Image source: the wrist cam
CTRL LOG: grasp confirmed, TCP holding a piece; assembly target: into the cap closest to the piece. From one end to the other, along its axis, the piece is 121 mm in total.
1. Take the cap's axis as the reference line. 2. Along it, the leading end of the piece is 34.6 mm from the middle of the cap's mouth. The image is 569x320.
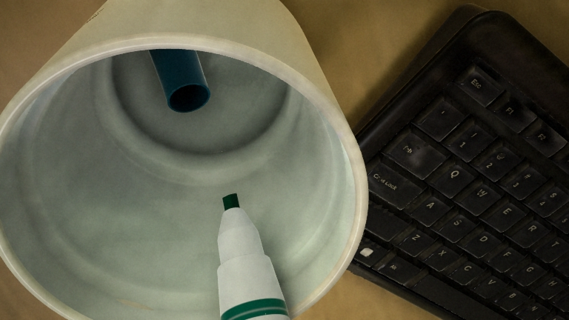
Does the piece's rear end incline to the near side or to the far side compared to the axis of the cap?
near side
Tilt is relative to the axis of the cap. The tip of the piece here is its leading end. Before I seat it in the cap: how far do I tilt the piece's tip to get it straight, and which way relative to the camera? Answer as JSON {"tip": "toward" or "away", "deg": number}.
{"tip": "toward", "deg": 4}
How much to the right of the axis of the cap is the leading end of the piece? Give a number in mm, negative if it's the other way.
2
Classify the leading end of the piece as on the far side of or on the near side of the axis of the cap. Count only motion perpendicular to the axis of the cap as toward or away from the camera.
far side
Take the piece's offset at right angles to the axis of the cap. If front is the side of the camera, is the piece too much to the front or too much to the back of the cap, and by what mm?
Too much to the back, 7 mm.
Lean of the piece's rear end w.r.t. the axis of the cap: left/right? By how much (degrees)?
left, 7°
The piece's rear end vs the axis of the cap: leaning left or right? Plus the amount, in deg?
left, 7°
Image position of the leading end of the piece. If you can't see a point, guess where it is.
(230, 192)
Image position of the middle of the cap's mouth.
(189, 98)
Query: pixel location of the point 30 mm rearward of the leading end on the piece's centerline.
(249, 284)
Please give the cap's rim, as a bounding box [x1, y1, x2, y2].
[169, 84, 208, 111]
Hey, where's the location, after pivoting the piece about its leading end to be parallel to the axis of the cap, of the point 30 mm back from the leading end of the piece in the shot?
(262, 282)
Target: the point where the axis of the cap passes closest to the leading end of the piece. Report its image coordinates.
(219, 185)
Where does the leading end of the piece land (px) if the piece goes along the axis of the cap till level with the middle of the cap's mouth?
(199, 108)
